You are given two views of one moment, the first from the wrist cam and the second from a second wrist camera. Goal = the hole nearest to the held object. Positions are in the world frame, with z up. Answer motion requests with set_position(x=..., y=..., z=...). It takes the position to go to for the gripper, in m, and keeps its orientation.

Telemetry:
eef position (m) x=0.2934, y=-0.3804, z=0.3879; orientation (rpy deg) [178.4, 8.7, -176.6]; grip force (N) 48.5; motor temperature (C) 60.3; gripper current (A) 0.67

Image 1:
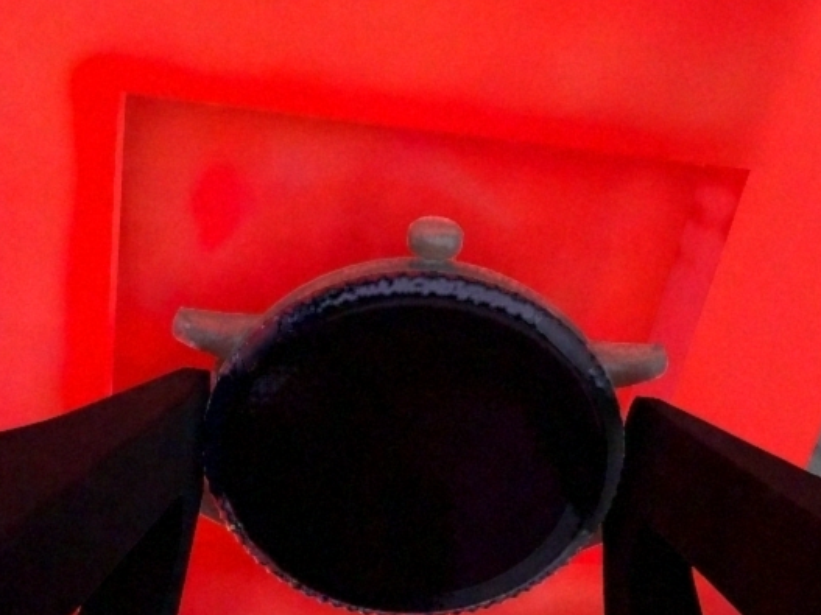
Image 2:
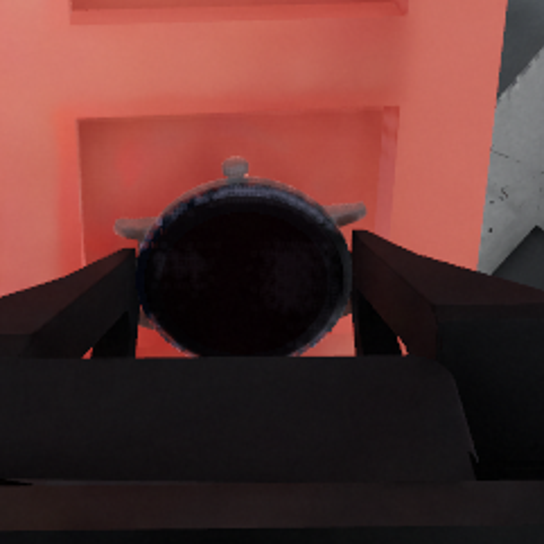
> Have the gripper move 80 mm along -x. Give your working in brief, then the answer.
Now at x=0.2934, y=-0.3804, z=0.3879
Move by x=-0.0800, y=0.0000, z=0.0000
x: 0.2934 - 0.0800 = 0.2134
y: -0.3804 + 0.0000 = -0.3804
z: 0.3879 + 0.0000 = 0.3879
Answer: set_position(x=0.2134, y=-0.3804, z=0.3879)

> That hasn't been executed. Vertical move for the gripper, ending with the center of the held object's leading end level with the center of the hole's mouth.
set_position(x=0.2934, y=-0.3804, z=0.3760)
